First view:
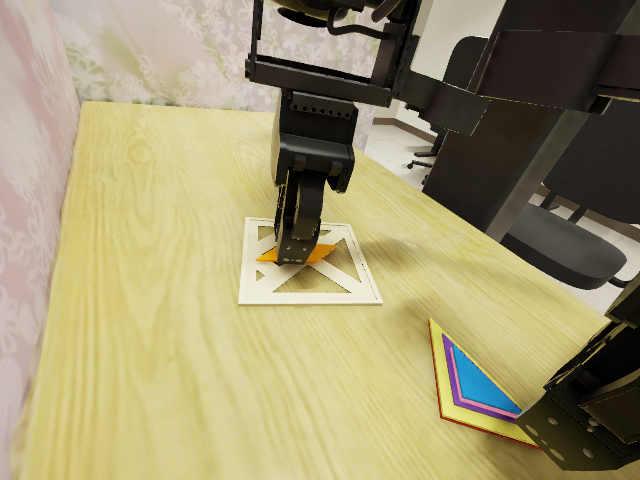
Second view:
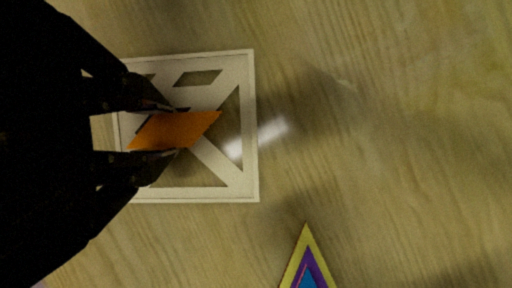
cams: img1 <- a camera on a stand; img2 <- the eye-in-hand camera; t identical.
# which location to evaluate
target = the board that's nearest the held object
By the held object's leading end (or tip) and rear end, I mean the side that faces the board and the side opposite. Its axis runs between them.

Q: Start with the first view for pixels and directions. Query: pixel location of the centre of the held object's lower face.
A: x=299, y=253

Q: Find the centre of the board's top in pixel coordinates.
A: x=306, y=256

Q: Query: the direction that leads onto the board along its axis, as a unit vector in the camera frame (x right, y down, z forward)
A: [-0.19, 0.79, 0.58]

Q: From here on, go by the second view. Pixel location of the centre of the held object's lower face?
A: x=173, y=130

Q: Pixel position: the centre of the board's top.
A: x=183, y=131

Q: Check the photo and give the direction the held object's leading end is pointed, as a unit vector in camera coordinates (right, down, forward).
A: [0.08, -0.10, 0.99]

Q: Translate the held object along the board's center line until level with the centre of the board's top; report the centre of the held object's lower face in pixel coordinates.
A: x=175, y=130

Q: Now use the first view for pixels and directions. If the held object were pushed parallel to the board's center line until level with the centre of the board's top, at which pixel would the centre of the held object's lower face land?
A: x=299, y=255

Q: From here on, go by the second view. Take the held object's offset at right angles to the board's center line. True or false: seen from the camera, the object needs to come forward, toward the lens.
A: True

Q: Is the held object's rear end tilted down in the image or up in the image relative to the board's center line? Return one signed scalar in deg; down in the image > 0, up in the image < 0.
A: 0.4
